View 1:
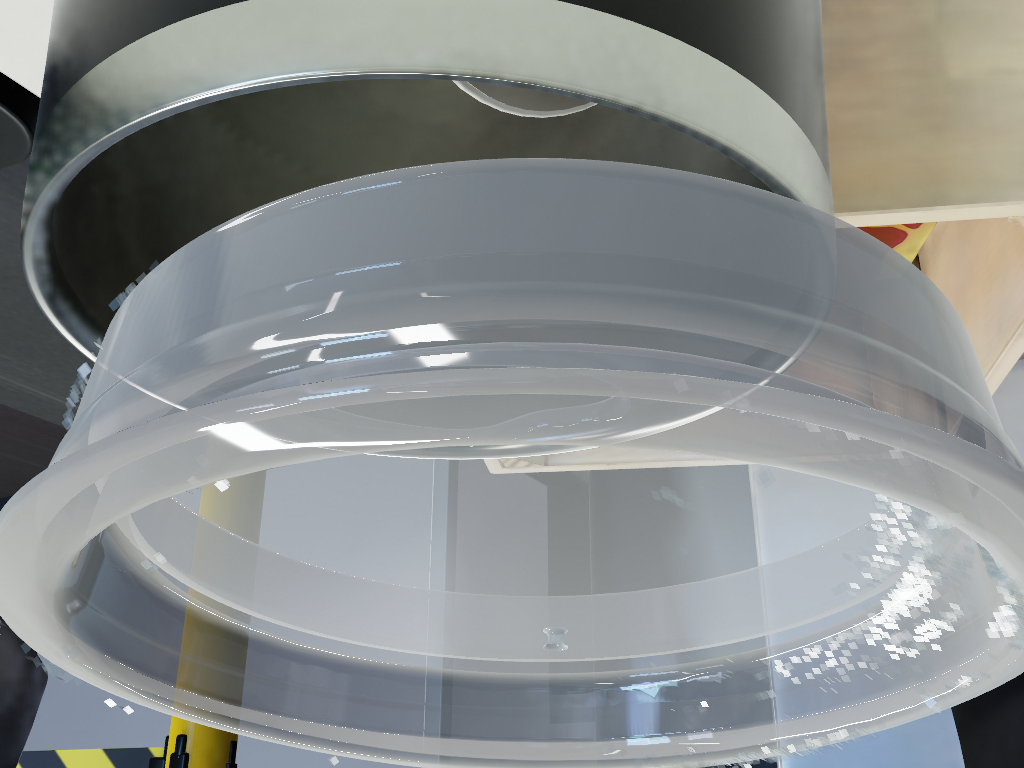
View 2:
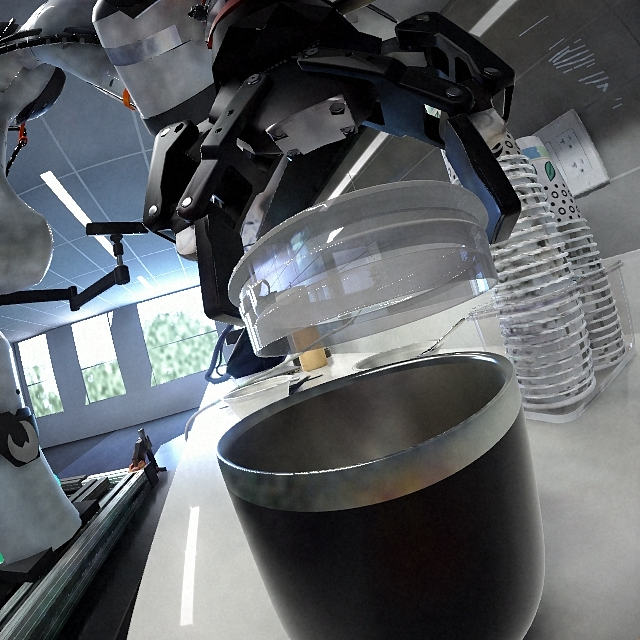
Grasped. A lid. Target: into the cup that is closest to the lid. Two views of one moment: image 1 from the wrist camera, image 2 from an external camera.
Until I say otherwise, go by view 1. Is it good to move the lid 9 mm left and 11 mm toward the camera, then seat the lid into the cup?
No. That move goes the wrong way. Tilt the lid's back end 8 deg away from the camera, pivoting on its leading end. Move the lid 9 mm left and 11 mm away from the camera. Then slide it straight in.
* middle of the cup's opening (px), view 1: (438, 330)
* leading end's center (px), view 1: (528, 450)
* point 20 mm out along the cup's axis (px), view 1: (430, 520)
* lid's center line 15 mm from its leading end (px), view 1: (527, 620)
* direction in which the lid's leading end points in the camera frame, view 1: [0.01, -0.85, 0.53]
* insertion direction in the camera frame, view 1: [0.00, -0.92, 0.40]
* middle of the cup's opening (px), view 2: (361, 398)
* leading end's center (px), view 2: (378, 324)
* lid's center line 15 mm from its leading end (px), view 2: (362, 275)
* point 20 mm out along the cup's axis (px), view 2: (339, 324)
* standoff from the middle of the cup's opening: 17 mm
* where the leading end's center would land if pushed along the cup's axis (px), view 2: (393, 380)
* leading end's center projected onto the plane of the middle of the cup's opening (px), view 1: (528, 279)
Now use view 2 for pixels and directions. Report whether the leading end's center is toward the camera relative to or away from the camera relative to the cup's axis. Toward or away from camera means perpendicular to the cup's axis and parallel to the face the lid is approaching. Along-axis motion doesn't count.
away
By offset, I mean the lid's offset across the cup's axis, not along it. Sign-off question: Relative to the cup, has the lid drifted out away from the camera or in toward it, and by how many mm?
Out away from the camera, 10 mm
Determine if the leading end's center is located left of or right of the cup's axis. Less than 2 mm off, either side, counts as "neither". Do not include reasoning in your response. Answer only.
right
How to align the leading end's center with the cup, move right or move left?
left
